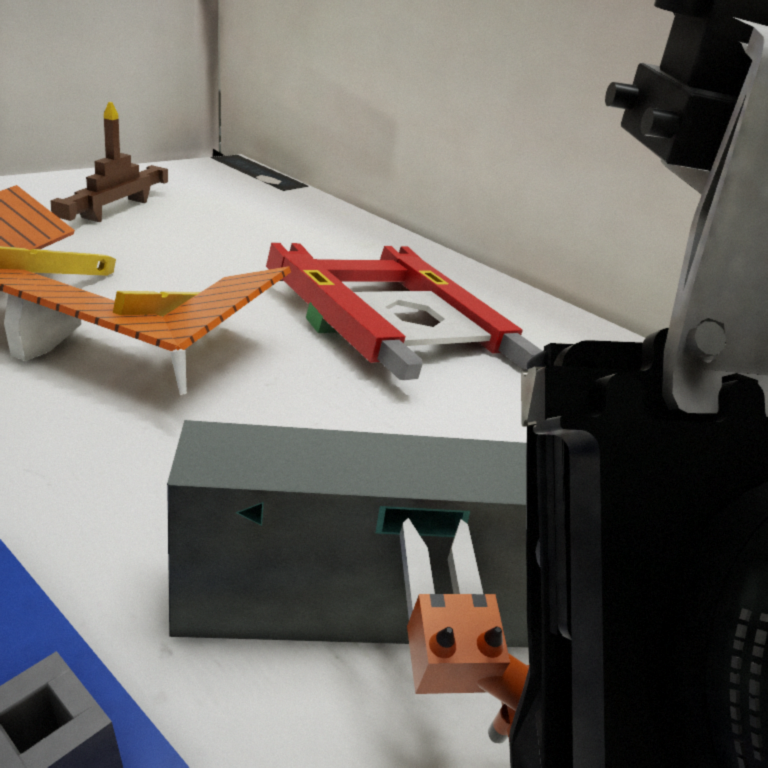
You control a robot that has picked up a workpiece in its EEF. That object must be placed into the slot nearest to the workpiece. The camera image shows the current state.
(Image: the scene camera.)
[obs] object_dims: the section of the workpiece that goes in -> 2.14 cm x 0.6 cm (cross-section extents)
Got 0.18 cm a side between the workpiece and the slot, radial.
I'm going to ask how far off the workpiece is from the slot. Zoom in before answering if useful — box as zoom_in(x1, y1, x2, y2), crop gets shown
zoom_in(220, 398, 590, 768)
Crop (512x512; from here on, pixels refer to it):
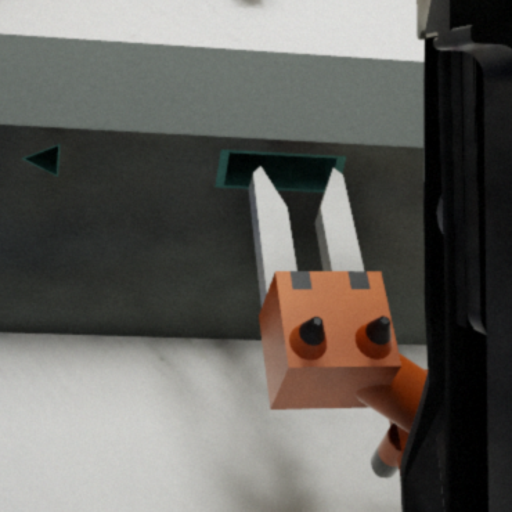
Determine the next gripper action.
Tilt the workpiece's tail end 14.0 deg nearer to the camera, pivoting on its leading end. Shift the workpiece 3 mm to the left. Then push it straight in.
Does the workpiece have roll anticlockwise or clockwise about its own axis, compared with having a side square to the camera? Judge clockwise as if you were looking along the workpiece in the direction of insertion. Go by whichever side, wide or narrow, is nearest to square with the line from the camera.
clockwise
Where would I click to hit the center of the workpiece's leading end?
(294, 174)
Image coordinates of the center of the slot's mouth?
(280, 171)
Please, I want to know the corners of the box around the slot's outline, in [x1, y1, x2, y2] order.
[224, 152, 337, 190]
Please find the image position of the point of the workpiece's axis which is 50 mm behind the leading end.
(329, 385)
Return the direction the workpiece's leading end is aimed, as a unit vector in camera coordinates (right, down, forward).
[-0.09, -0.70, 0.71]
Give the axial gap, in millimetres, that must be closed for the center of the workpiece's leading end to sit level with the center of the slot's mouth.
1 mm
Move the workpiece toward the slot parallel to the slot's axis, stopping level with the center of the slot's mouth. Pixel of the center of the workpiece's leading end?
(293, 170)
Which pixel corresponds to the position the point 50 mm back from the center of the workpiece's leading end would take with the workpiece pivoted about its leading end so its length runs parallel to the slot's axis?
(328, 349)
